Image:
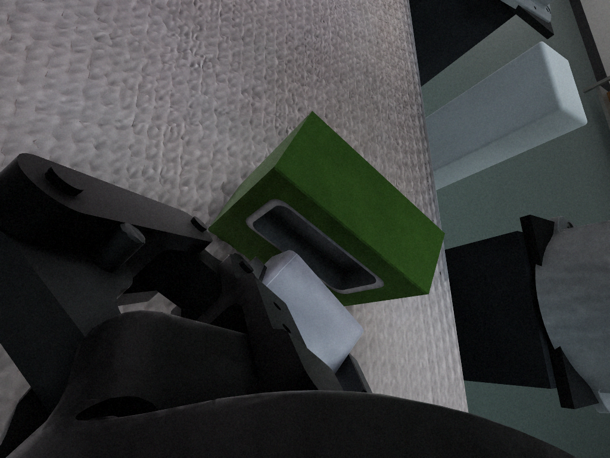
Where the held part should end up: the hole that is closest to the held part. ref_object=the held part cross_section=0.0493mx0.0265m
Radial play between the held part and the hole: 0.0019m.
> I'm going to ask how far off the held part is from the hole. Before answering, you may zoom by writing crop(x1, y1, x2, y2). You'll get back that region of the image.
crop(210, 170, 480, 440)
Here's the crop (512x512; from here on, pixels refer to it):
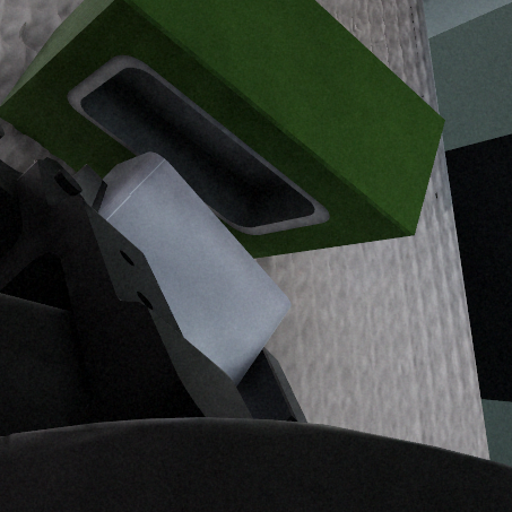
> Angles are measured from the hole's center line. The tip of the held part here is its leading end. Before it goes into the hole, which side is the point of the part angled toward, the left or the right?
It's angled toward the right.
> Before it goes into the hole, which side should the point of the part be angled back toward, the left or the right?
It should be angled back toward the left.
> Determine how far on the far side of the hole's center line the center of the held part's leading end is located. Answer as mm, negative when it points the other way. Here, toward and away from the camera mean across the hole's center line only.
+17
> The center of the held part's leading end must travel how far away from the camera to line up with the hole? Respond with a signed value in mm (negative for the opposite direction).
-17
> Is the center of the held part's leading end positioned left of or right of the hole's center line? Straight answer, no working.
Right
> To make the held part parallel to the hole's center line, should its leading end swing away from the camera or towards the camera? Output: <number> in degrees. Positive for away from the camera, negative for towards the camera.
-1
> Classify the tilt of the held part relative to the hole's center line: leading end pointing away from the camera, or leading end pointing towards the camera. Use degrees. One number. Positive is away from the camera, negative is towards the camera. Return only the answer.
+1
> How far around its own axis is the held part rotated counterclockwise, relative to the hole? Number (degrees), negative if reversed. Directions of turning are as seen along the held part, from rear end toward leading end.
+1
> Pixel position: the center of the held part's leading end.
[199, 234]
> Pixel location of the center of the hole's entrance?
[194, 156]
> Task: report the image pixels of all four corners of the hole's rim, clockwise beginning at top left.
[73, 104], [134, 61], [324, 212], [241, 229]
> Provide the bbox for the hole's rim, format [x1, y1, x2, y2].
[73, 61, 324, 229]
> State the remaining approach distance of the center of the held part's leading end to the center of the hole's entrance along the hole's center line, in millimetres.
9 mm
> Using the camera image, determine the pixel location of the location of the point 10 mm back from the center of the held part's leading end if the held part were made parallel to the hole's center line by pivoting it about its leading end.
[182, 271]
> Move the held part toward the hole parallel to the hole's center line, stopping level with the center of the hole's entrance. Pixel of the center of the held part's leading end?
[214, 203]
